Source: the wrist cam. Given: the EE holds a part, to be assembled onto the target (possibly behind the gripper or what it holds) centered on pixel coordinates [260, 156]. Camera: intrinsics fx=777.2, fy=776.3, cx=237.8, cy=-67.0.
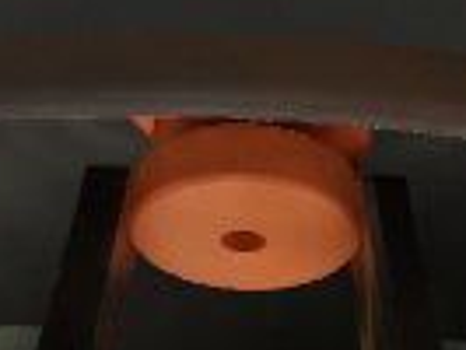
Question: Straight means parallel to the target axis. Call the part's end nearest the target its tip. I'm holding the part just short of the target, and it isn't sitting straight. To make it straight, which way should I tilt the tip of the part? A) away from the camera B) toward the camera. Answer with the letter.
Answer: B
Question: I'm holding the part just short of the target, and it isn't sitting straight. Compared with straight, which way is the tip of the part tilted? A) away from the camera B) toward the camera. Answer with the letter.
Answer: A
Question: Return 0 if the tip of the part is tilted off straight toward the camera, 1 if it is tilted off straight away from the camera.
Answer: 1
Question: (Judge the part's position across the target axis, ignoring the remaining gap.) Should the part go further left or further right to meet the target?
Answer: right
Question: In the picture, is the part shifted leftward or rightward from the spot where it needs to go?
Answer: It's shifted leftward.
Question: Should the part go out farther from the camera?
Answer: No
